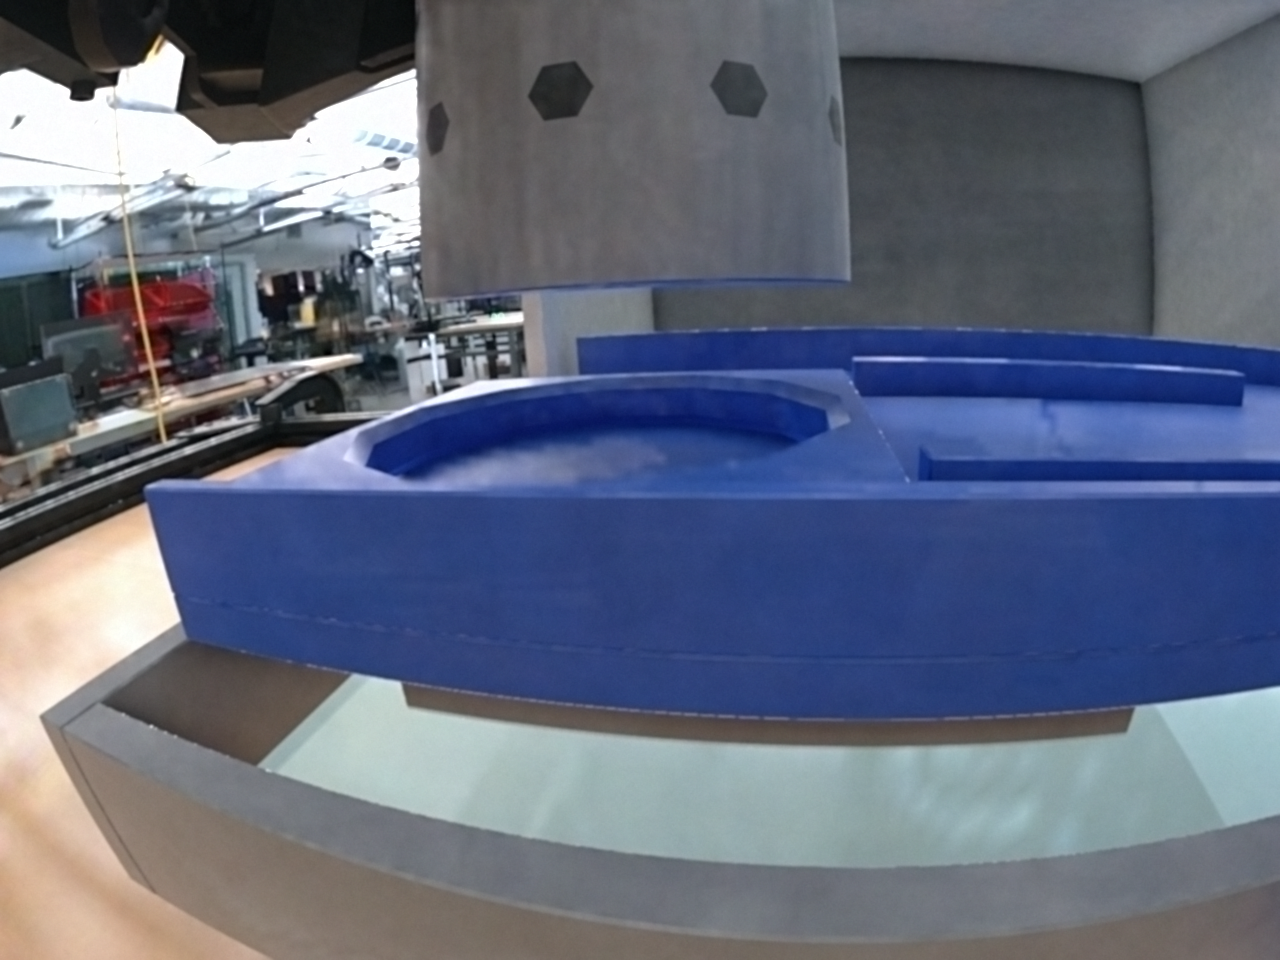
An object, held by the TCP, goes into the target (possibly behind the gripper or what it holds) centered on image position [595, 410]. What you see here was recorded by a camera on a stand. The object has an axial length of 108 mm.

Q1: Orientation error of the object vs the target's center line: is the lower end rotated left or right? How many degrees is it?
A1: 1.2 degrees left
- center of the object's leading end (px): (637, 286)
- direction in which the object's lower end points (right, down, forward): [0.04, 0.96, 0.28]
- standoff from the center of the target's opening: 16.3 mm
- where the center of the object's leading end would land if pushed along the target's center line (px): (644, 401)
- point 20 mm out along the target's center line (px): (584, 262)
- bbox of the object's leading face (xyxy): [425, 281, 850, 302]
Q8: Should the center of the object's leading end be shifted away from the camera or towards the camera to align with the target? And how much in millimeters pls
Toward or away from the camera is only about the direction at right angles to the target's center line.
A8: 4.5 mm towards
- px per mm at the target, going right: 7.4
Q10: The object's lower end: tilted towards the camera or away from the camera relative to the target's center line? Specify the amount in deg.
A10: 0.2 degrees towards
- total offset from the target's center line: 8.2 mm
